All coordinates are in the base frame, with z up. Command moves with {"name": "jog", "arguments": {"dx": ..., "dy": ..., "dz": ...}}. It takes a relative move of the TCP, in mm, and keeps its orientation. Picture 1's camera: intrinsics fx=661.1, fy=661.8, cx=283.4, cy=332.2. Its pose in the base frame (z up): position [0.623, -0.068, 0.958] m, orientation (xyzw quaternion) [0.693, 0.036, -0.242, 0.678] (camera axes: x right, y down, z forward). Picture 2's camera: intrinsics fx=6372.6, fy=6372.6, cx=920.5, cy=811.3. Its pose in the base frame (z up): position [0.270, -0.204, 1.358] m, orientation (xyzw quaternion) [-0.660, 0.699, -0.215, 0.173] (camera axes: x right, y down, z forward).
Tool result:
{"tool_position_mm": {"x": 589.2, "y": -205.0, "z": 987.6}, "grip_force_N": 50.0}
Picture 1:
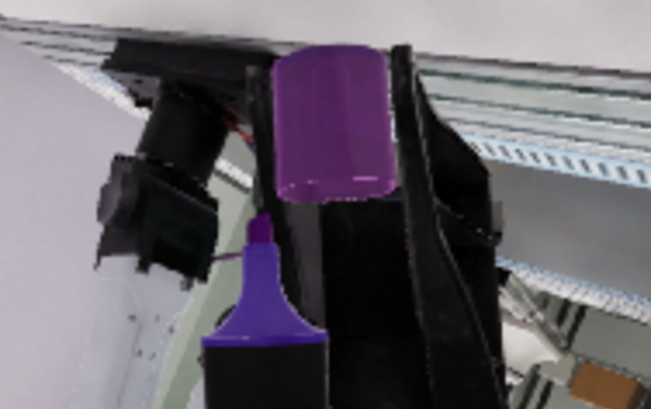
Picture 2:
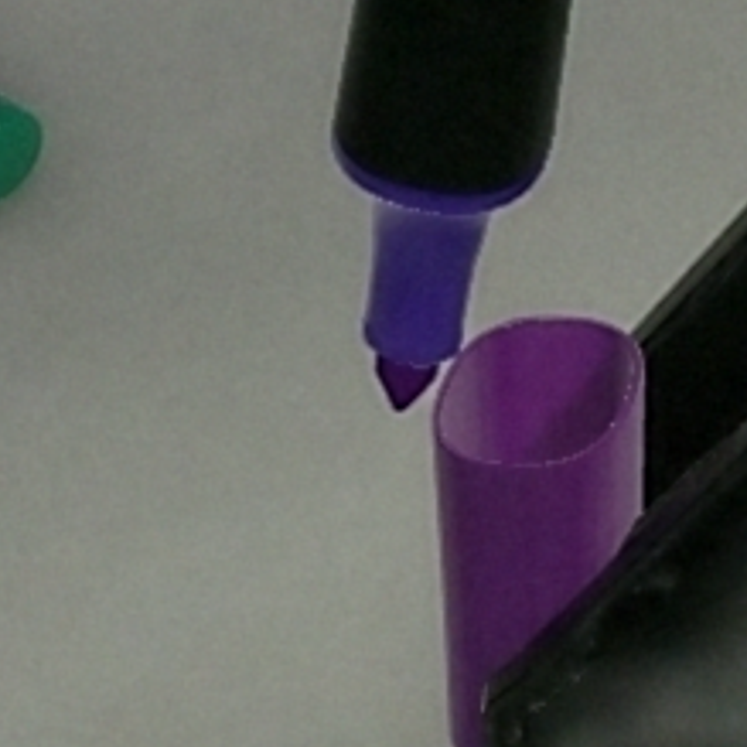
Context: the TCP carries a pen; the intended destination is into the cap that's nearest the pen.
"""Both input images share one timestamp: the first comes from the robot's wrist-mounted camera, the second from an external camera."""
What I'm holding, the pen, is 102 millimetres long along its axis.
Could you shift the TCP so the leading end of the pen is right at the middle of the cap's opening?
{"name": "jog", "arguments": {"dx": 10.7, "dy": -11.3, "dz": -12.3}}

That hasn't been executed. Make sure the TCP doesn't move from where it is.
{"name": "jog", "arguments": {"dx": 0.0, "dy": 0.0, "dz": 0.0}}
